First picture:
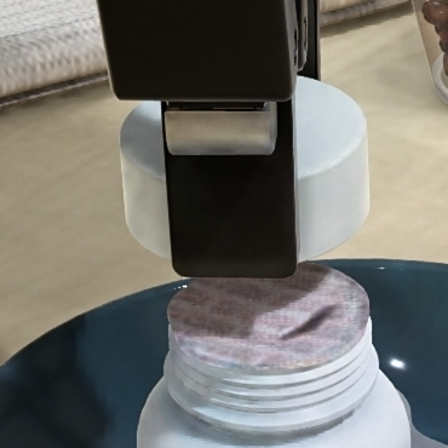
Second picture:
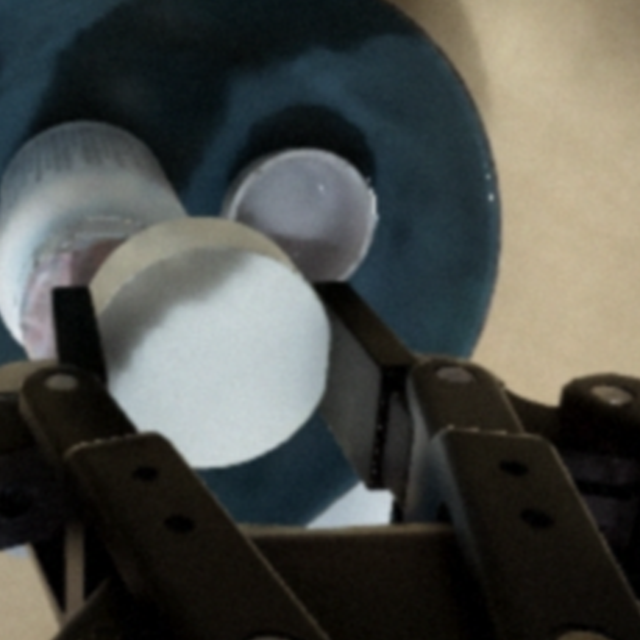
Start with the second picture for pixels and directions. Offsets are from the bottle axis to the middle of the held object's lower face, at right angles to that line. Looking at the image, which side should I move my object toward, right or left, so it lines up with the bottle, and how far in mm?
Left, 16.3 mm
